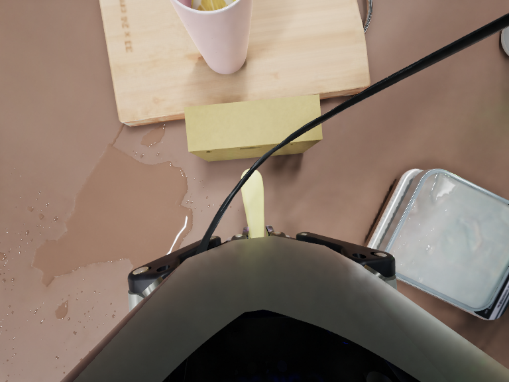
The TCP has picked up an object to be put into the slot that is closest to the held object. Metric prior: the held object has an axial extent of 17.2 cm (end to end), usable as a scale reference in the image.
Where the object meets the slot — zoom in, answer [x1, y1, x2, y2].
[180, 100, 320, 240]
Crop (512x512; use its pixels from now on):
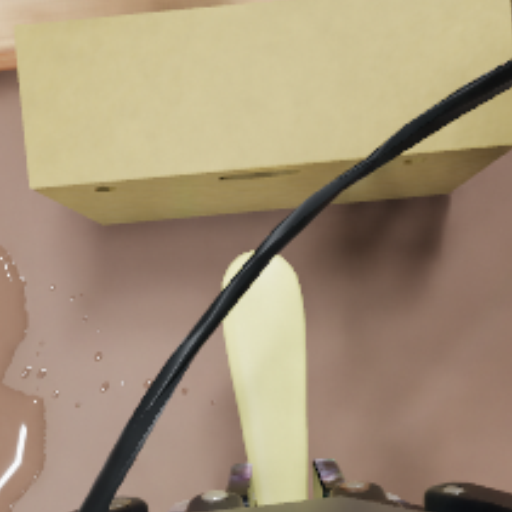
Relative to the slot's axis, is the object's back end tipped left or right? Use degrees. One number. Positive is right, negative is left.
0
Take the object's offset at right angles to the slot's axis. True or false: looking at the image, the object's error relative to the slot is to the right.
False
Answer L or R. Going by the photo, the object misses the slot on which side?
L
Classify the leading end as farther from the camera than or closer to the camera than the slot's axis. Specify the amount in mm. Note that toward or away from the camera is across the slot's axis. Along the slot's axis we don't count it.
Unclear from this view: probably between 11 mm closer and 2 mm farther. I'd look again from closer, or from another side.
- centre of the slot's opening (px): [259, 175]
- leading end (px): [256, 250]
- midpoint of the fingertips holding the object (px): [279, 492]
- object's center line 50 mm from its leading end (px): [273, 427]
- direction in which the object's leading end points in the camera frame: [-0.09, -1.00, -0.01]
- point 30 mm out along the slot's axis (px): [268, 279]
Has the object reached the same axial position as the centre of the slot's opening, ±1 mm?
no
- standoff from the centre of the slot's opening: 22 mm
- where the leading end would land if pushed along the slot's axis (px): [249, 171]
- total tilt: 1°
